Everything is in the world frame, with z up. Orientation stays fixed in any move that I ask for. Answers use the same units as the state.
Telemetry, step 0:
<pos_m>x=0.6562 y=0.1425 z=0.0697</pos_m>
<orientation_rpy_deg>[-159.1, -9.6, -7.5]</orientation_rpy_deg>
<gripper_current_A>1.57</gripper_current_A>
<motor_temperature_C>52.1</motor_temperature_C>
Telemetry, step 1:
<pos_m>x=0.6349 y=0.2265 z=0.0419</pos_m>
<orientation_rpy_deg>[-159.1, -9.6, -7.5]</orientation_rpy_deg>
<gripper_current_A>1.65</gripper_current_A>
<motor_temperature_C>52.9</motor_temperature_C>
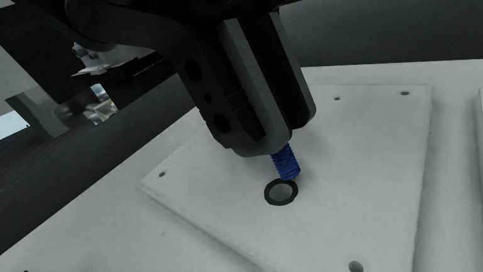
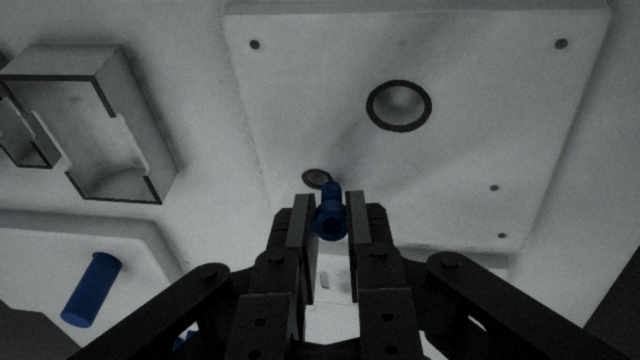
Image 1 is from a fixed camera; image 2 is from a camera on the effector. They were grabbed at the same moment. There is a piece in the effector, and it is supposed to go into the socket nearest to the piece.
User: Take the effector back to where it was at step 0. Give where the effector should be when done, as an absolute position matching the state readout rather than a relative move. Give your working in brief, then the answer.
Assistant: Now at x=0.6349 y=0.2265 z=0.0419
Move by x=0.0213 y=-0.0840 z=0.0278
x: 0.6349 + 0.0213 = 0.6562
y: 0.2265 - 0.0840 = 0.1425
z: 0.0419 + 0.0278 = 0.0697
Answer: x=0.6562 y=0.1425 z=0.0697

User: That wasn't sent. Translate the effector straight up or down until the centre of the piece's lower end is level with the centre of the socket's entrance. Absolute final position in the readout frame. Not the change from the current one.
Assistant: x=0.6349 y=0.2265 z=0.0384

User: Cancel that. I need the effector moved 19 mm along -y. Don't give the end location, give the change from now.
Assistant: x=0.0000 y=-0.0190 z=0.0000
